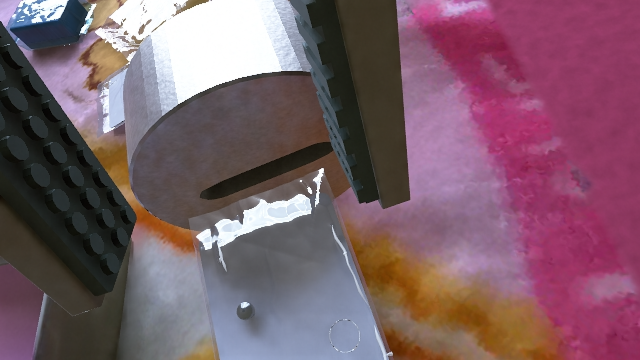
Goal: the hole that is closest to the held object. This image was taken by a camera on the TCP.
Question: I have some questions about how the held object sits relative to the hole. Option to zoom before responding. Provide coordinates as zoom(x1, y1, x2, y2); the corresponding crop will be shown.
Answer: zoom(70, 30, 400, 360)
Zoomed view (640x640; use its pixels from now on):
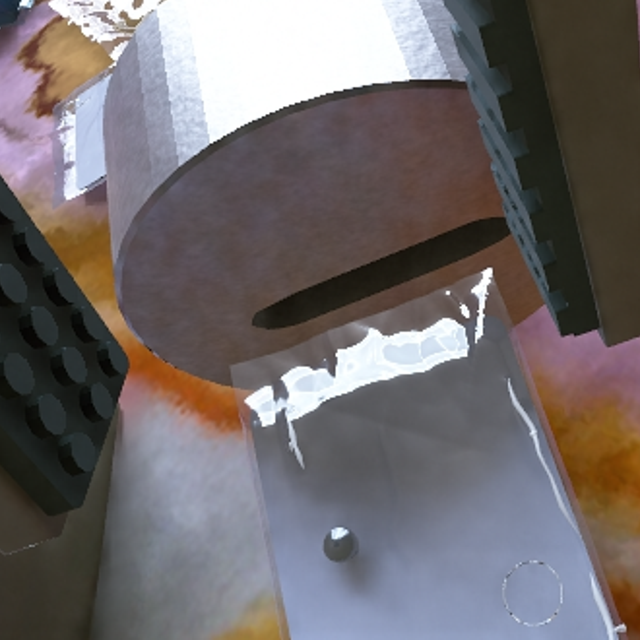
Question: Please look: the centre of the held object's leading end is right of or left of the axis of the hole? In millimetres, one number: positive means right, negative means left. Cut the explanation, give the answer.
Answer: -5
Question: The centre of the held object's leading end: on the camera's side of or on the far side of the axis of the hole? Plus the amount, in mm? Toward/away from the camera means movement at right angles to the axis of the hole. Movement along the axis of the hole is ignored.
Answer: 0 mm
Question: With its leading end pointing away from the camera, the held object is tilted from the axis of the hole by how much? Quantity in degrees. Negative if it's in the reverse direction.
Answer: -6
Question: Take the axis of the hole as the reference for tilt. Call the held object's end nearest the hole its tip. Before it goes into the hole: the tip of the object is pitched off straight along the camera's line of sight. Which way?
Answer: Toward the lens
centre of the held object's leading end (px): (359, 317)
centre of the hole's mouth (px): (383, 274)
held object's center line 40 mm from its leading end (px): (441, 624)
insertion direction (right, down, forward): [-0.31, -0.81, 0.50]
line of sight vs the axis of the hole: 56°
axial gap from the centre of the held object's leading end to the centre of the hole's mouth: 5 mm
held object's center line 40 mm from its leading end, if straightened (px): (442, 620)
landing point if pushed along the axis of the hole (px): (351, 284)
